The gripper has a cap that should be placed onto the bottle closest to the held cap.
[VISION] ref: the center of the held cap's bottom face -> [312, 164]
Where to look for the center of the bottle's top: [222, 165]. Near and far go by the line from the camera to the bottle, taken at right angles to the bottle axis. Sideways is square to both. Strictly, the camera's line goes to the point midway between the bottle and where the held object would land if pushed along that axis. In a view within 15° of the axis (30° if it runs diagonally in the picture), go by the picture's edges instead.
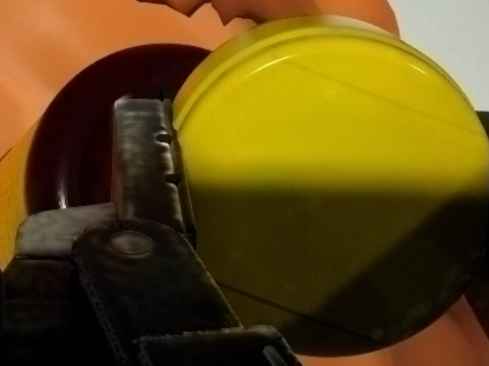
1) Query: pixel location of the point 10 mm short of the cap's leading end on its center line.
[326, 190]
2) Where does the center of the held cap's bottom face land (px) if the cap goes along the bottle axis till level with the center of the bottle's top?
[256, 188]
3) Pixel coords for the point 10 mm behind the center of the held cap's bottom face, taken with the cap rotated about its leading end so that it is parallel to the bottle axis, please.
[342, 151]
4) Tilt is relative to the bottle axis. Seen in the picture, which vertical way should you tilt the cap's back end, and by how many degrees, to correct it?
Up, 19.4°
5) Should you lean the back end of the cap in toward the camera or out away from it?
away
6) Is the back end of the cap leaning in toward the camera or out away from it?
toward
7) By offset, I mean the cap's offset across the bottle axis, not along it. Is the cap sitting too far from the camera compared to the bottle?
Yes
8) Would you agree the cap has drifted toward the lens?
No
